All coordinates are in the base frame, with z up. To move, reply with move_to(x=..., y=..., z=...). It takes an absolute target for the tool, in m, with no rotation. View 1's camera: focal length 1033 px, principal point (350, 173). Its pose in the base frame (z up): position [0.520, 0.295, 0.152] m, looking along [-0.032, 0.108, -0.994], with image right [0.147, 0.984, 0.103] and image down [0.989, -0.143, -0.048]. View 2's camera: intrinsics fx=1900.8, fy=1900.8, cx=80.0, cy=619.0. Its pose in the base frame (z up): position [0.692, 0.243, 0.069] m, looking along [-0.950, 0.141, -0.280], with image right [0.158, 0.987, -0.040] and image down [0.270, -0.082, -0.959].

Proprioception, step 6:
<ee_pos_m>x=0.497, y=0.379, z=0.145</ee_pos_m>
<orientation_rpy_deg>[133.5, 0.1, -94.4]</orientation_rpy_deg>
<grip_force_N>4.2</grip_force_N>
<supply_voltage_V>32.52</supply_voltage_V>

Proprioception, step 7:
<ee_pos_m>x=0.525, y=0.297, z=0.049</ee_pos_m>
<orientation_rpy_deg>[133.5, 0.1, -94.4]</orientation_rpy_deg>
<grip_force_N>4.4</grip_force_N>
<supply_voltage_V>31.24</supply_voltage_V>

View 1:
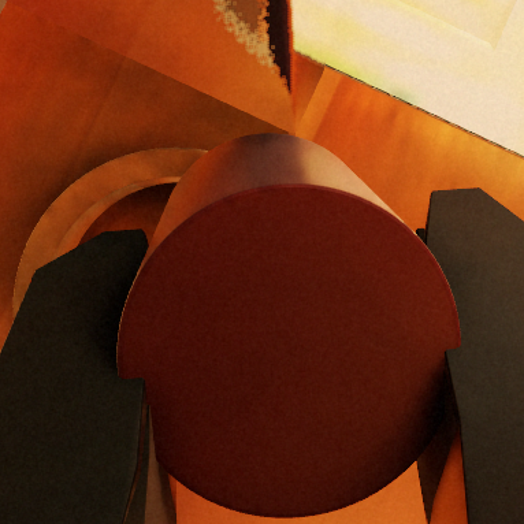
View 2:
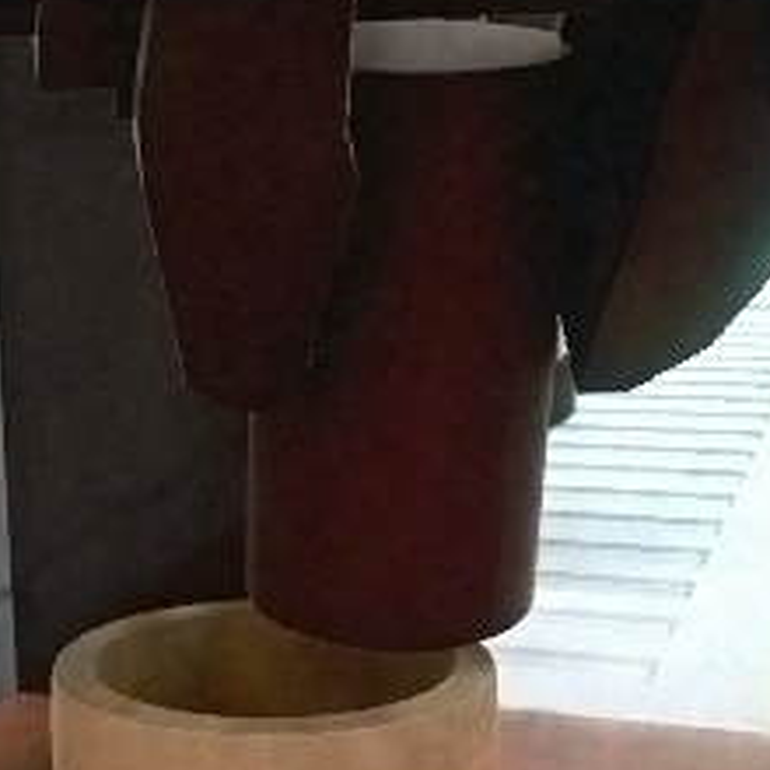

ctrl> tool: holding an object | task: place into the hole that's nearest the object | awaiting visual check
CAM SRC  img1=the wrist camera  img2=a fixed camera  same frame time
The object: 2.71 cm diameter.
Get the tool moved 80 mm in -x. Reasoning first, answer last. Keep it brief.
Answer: Now at x=0.525, y=0.297, z=0.049
Move by x=-0.080, y=0.000, z=0.000
x: 0.525 - 0.080 = 0.445
y: 0.297 + 0.000 = 0.297
z: 0.049 + 0.000 = 0.049
Answer: move_to(x=0.445, y=0.297, z=0.049)
